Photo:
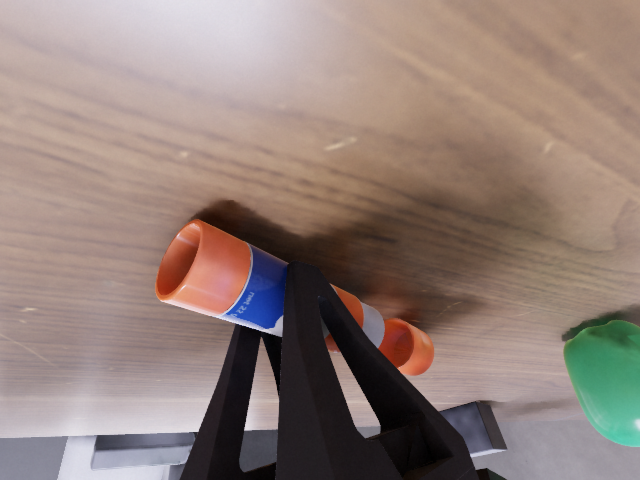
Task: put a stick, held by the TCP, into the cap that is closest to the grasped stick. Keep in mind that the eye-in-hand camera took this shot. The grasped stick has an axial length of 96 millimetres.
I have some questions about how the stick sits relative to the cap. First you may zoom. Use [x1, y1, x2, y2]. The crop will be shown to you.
[190, 190, 480, 480]
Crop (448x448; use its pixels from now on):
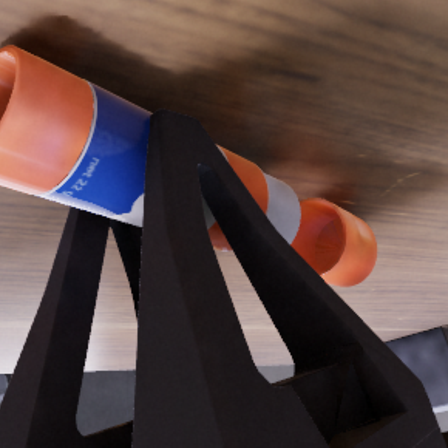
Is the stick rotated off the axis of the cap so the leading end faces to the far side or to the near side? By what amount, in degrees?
Near side, 0.7°
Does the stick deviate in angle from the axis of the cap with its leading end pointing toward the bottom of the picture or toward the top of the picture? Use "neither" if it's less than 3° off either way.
neither
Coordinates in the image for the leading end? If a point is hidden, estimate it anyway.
(267, 217)
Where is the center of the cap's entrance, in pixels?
(310, 236)
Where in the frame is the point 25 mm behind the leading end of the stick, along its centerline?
(215, 197)
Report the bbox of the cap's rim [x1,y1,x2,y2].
[280, 200, 343, 274]
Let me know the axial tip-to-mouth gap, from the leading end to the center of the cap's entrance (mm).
28.8 mm
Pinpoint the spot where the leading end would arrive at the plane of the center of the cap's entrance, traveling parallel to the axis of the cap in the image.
(315, 237)
